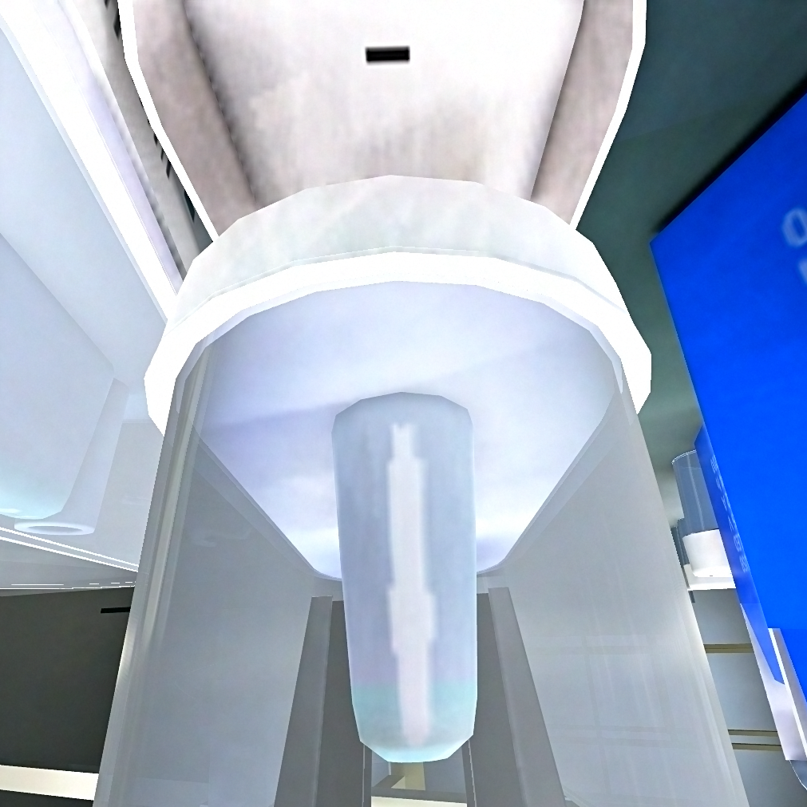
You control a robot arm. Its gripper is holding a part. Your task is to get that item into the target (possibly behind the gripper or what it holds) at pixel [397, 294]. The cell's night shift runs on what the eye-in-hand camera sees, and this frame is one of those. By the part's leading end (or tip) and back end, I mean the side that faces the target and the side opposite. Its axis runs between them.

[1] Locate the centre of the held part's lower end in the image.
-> (404, 467)

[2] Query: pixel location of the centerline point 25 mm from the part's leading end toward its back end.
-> (408, 560)

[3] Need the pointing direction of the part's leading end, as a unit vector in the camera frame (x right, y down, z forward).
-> [-0.05, -0.86, 0.50]

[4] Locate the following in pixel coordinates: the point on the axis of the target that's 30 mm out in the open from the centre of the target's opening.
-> (401, 395)

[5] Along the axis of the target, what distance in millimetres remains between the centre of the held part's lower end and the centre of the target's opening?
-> 41.9 mm

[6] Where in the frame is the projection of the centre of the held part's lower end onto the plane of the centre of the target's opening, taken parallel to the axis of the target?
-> (400, 337)

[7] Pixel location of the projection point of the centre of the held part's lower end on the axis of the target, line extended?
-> (402, 441)

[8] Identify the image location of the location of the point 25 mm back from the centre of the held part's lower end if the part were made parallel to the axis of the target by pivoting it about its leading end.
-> (408, 562)

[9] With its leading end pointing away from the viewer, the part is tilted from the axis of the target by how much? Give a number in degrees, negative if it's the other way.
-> 7

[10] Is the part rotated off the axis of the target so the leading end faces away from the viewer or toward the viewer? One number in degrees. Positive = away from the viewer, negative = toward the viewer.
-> 7

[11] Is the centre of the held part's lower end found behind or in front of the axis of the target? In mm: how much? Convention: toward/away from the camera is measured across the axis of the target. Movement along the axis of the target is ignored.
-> 22.1 mm behind

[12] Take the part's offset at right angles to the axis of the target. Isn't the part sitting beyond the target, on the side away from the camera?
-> Yes

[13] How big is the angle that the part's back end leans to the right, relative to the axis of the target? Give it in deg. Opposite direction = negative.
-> 1
